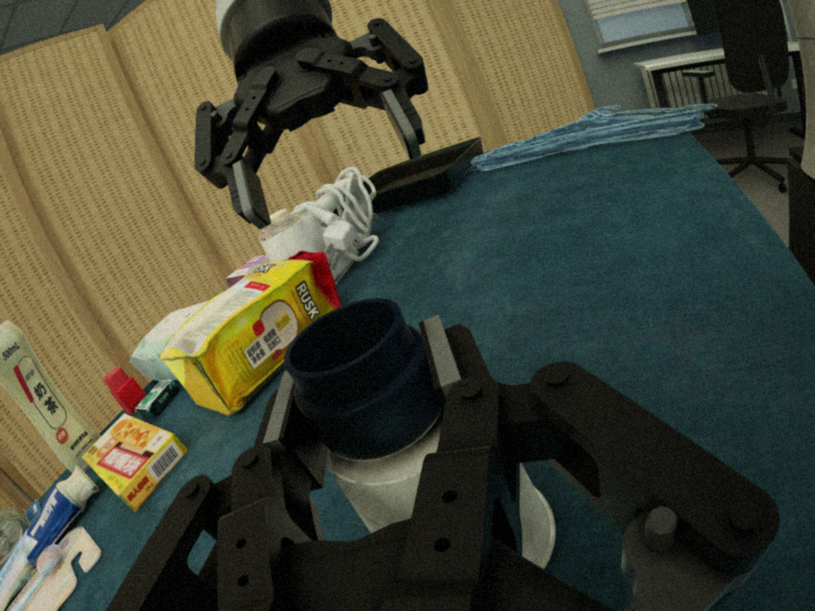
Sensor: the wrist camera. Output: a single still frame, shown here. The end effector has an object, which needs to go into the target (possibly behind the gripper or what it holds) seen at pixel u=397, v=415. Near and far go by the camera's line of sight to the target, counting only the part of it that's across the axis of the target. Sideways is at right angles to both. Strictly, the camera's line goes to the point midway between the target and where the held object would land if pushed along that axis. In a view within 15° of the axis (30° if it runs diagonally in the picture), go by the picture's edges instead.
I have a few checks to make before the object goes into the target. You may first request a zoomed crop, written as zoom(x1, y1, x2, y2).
zoom(180, 301, 490, 611)
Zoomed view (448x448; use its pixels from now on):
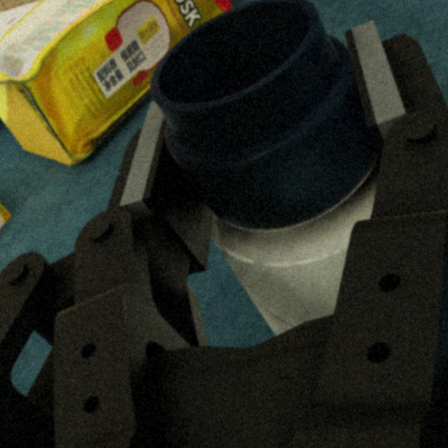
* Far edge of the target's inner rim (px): (280, 111)
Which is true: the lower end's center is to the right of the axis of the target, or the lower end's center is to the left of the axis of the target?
Left
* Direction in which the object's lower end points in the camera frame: [0.36, 0.82, 0.44]
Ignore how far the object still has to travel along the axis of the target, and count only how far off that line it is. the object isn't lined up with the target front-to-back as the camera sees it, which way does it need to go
forward, toward the camera
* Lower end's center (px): (293, 160)
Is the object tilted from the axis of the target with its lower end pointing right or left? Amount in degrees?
Left, 1 deg
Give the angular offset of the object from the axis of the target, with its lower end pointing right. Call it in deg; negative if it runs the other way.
-1
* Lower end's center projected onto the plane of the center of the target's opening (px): (297, 166)
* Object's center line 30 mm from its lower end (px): (233, 52)
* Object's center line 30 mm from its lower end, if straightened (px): (230, 52)
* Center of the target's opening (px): (313, 165)
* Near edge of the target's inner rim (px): (359, 239)
